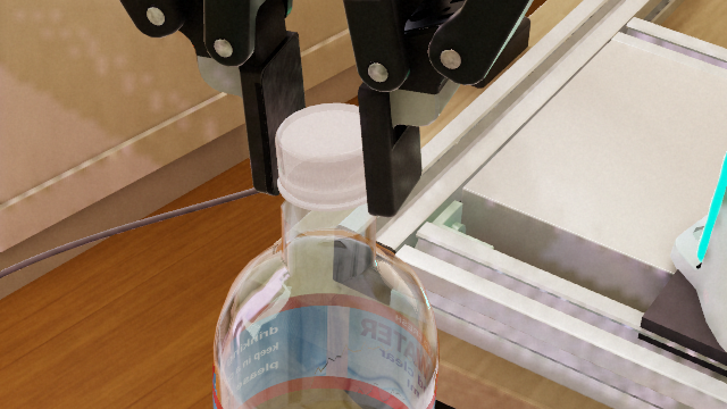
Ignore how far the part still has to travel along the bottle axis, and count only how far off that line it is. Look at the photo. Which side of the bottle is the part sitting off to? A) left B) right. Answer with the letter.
B

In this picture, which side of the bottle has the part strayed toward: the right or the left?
It has strayed toward the right.

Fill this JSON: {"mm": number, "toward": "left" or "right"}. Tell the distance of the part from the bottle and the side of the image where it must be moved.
{"mm": 0.8, "toward": "left"}

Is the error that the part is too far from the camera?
Yes

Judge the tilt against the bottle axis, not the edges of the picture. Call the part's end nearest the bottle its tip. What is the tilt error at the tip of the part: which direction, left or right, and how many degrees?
Right, 6°

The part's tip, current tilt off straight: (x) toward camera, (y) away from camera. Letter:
x
